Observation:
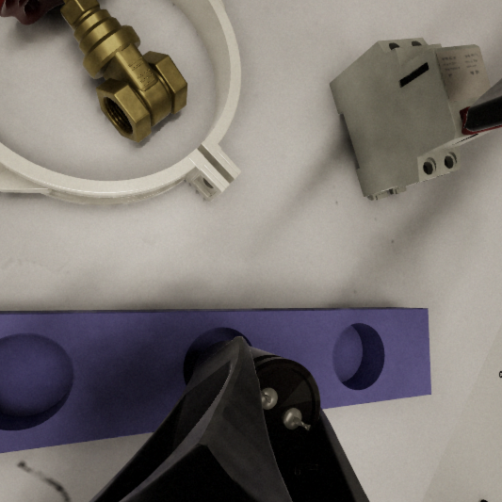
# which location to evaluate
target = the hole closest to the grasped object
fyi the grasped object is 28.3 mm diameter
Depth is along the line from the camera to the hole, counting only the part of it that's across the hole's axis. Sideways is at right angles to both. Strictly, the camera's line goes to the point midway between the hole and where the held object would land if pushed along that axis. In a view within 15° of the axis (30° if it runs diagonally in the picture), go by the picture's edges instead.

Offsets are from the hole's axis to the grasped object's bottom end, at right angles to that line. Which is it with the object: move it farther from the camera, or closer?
Move it closer to the camera, 3 mm.

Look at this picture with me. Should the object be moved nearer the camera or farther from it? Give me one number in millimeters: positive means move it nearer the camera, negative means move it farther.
+3 mm

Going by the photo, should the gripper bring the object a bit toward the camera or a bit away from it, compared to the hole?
A bit toward the camera, 3 mm.

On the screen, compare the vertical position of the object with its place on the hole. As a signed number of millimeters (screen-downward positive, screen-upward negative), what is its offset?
+2 mm

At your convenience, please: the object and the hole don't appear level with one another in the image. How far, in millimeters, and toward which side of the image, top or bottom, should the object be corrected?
Toward the top, 2 mm
